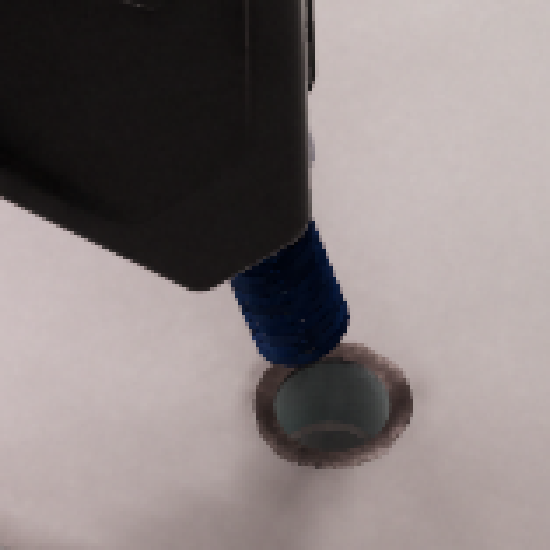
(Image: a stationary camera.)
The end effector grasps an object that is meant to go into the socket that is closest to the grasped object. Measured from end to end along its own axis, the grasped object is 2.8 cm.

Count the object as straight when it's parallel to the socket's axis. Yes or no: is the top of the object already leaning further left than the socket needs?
yes

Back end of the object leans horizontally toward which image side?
Left

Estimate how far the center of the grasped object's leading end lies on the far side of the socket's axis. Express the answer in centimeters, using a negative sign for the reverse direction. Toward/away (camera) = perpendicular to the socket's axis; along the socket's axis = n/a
0.27

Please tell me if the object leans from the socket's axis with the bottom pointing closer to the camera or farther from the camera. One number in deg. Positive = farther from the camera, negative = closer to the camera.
-3
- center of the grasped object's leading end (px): [303, 329]
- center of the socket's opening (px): [332, 404]
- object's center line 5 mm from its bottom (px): [287, 290]
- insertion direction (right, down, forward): [0.04, 0.60, 0.80]
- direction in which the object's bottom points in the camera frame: [0.30, 0.62, 0.72]
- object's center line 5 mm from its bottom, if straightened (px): [303, 291]
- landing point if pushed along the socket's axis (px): [302, 377]
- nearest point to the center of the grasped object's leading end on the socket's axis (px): [333, 357]
